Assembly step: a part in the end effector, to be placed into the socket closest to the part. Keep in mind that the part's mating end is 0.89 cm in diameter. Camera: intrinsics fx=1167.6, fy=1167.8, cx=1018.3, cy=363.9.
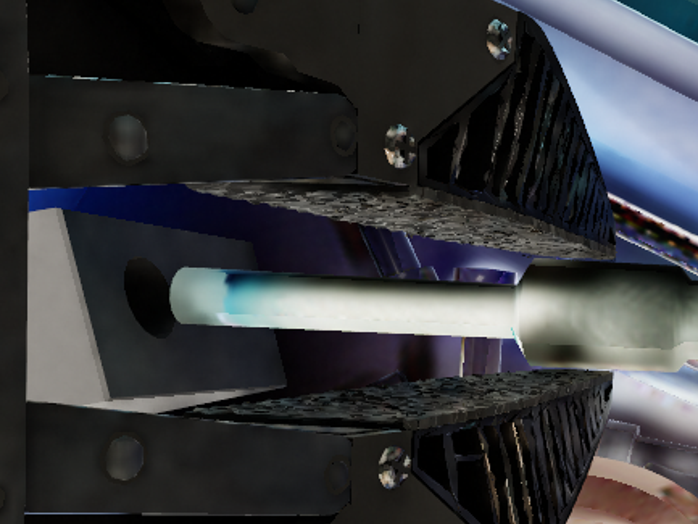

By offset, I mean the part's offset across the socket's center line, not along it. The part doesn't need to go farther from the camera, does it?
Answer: Yes, it does.
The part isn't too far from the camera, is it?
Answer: No, it isn't.
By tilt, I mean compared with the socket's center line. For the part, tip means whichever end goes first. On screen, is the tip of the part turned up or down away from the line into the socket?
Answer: up
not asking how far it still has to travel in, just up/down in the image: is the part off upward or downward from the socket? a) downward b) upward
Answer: a
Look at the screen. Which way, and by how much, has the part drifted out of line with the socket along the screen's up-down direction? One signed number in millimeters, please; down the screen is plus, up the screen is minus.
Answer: +0.7 mm
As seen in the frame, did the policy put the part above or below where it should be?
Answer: Below
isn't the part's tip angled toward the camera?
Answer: no
